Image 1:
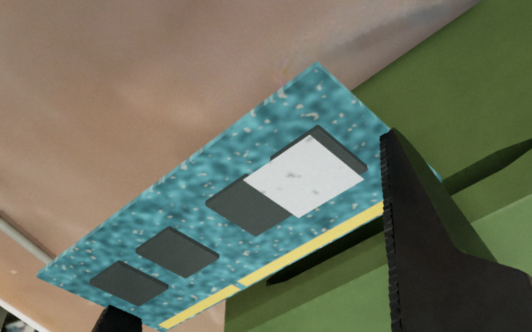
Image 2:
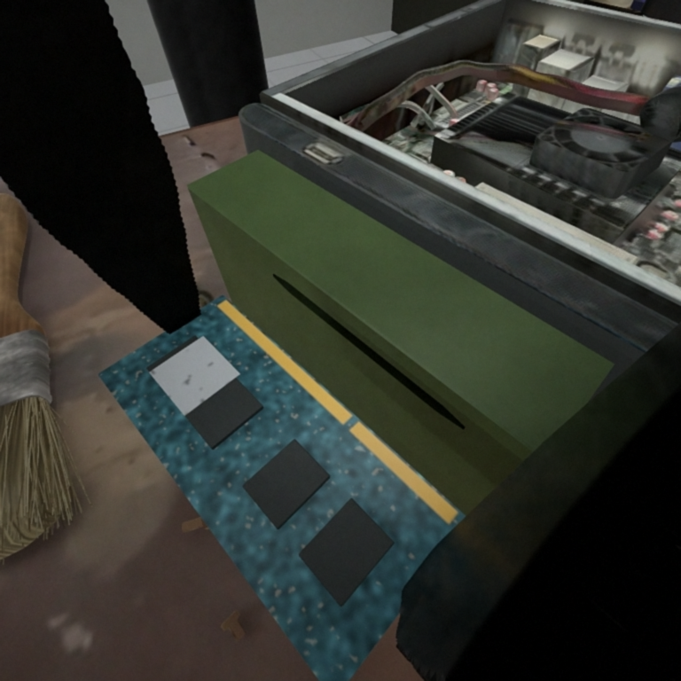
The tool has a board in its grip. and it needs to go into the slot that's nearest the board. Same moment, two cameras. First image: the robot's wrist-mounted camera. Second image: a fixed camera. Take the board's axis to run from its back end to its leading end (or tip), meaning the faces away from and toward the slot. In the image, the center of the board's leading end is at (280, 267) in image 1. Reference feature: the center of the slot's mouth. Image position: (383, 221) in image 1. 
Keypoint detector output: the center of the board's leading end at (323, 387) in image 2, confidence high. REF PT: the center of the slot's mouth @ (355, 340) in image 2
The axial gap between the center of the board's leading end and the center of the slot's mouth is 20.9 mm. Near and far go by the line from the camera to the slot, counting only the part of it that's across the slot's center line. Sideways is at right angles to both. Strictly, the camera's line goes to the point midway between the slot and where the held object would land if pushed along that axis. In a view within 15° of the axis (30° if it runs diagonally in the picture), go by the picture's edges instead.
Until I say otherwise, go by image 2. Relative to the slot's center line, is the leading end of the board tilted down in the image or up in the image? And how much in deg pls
0°

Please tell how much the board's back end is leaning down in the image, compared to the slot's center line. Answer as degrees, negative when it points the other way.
0

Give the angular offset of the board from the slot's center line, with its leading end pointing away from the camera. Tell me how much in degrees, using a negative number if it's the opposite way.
1

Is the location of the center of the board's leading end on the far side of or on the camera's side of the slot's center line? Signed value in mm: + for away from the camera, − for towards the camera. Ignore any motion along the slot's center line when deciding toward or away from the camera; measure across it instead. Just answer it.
-20

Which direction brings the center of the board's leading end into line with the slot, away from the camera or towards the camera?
away
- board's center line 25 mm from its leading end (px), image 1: (174, 203)
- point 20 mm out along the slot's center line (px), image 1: (323, 174)
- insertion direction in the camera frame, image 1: [0.69, 0.51, 0.51]
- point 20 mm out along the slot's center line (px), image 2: (298, 388)
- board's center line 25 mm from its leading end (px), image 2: (215, 479)
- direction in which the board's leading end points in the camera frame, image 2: [0.71, -0.58, 0.40]
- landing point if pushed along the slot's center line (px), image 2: (393, 326)
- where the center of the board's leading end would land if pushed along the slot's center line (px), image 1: (350, 310)

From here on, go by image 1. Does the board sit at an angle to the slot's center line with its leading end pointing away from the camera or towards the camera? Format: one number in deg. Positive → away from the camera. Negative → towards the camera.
1

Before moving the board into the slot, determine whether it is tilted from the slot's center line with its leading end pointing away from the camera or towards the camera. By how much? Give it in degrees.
away, 1°
